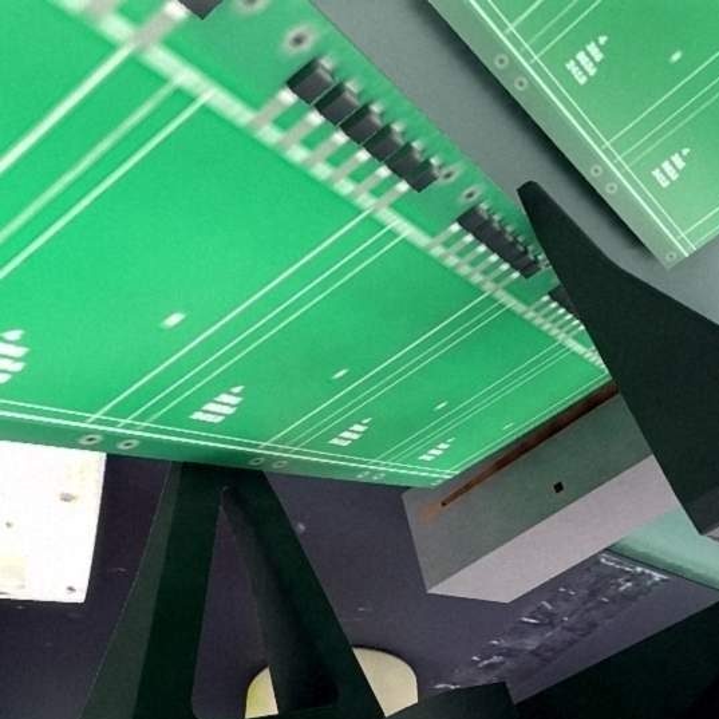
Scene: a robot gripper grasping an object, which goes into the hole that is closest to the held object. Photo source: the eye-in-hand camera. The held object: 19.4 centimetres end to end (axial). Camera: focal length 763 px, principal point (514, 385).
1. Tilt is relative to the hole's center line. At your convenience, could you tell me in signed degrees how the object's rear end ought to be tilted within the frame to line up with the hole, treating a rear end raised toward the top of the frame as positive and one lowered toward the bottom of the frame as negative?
+2°

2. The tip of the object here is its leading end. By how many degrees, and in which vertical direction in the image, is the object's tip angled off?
2° up

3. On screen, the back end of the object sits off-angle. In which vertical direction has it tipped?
Down

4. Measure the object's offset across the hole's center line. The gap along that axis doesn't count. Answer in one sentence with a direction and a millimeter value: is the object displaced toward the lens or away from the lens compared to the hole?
It is displaced 2.1 mm toward the lens.

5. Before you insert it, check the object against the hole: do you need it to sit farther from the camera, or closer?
Farther

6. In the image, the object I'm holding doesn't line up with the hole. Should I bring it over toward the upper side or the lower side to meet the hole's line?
lower

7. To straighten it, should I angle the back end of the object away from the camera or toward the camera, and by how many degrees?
Away from the camera, 14 degrees

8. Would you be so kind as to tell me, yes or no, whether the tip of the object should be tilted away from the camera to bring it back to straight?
No
